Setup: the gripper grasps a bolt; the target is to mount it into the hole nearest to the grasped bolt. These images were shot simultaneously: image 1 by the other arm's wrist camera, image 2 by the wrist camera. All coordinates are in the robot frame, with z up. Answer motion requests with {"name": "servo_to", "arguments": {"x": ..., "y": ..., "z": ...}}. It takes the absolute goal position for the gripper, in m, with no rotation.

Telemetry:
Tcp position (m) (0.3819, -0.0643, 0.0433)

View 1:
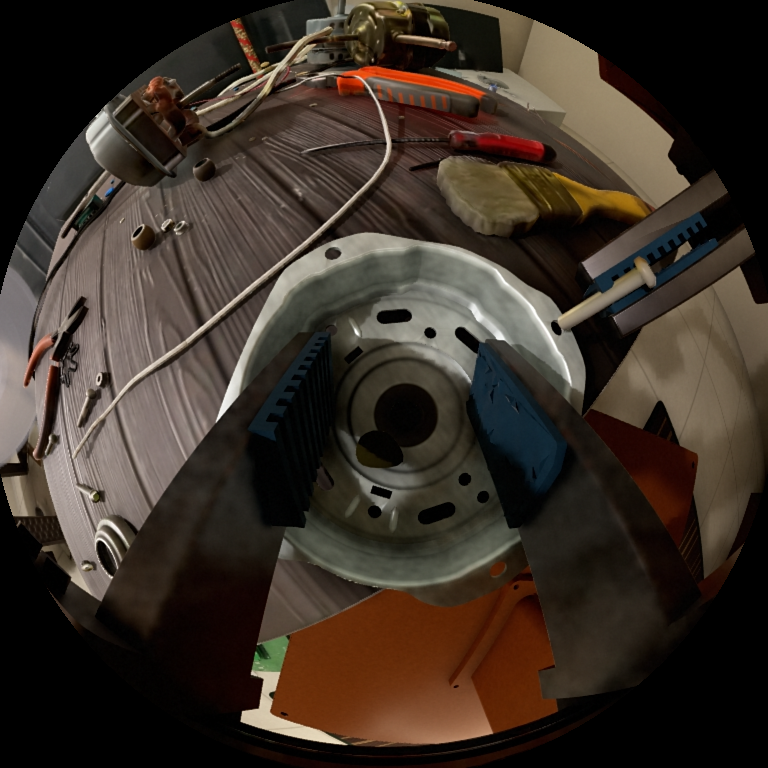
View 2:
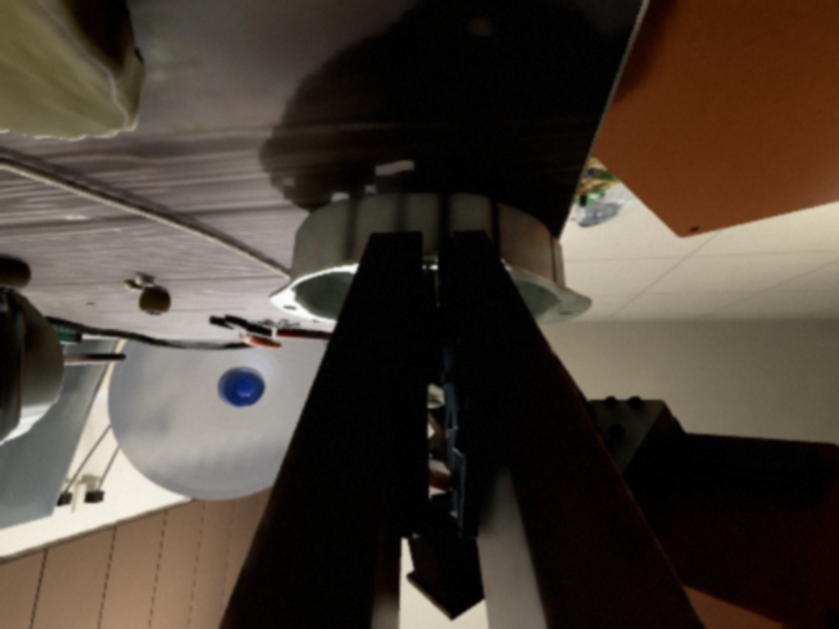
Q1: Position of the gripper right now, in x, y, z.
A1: (0.3819, -0.0643, 0.0433)

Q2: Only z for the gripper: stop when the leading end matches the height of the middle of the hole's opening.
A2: {"name": "servo_to", "arguments": {"x": 0.3819, "y": -0.0643, "z": 0.0414}}
